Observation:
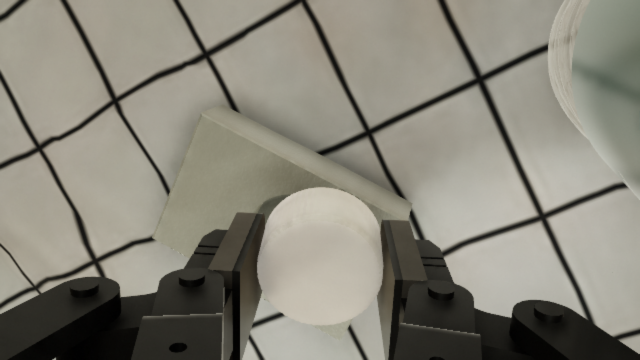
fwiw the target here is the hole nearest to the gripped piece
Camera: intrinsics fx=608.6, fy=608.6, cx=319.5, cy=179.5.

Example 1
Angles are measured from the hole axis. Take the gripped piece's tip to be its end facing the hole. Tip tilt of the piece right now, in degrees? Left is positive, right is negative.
+11°
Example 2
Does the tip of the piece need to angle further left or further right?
Further right
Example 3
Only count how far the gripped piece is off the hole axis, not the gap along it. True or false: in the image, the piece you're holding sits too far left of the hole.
False
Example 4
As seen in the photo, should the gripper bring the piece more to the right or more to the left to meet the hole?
It should bring it more to the left.
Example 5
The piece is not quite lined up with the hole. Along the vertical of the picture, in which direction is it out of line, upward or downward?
Upward
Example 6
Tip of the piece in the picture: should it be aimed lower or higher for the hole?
lower
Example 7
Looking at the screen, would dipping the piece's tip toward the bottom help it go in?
Yes
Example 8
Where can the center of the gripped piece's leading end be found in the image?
[322, 241]
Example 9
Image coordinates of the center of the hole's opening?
[293, 242]
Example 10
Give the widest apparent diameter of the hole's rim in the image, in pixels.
101 px
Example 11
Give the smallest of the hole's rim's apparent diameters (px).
90 px
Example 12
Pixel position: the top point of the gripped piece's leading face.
[322, 187]
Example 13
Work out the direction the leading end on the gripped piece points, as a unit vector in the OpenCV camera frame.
[0.04, -0.37, 0.93]
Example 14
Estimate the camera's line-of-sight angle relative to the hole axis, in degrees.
26 degrees
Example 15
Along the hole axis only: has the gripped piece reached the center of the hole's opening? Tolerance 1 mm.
No
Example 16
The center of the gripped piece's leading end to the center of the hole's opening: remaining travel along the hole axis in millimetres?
28 mm
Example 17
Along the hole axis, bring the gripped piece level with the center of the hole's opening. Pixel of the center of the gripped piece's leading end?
[342, 209]
